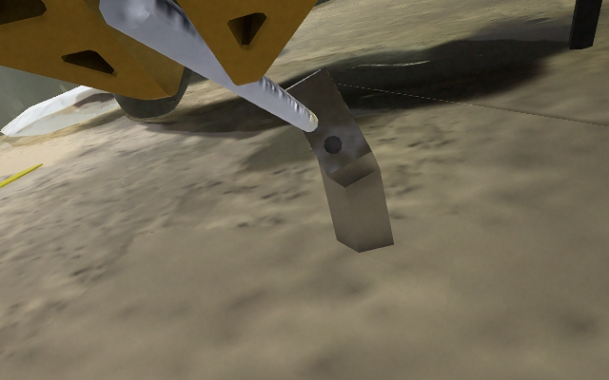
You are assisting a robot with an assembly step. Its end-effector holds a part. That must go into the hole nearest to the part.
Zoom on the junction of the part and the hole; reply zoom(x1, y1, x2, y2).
zoom(270, 80, 370, 180)
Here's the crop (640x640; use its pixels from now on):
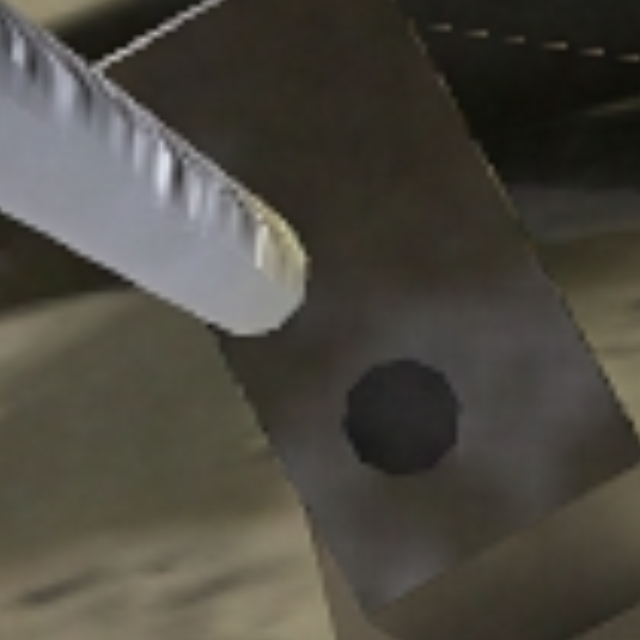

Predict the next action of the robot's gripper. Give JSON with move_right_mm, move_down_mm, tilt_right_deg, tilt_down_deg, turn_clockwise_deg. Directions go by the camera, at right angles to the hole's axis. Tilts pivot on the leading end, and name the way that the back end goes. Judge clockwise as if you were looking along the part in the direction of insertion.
{"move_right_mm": 3.1, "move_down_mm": 2.2, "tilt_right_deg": 0, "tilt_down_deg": -5, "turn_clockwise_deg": 0}

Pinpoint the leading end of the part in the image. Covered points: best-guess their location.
[247, 273]

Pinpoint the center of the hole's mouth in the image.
[401, 417]

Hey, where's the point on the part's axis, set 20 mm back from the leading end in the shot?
[166, 219]

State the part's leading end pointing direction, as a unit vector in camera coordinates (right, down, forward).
[0.18, -0.01, 0.98]

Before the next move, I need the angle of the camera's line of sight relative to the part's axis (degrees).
12.1

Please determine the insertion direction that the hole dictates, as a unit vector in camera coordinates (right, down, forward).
[0.19, 0.07, 0.98]

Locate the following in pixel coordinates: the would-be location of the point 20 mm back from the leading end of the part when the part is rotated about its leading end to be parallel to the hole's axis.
[163, 183]

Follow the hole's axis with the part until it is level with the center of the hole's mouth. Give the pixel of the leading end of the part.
[348, 381]

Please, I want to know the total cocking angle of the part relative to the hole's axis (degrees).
4.5
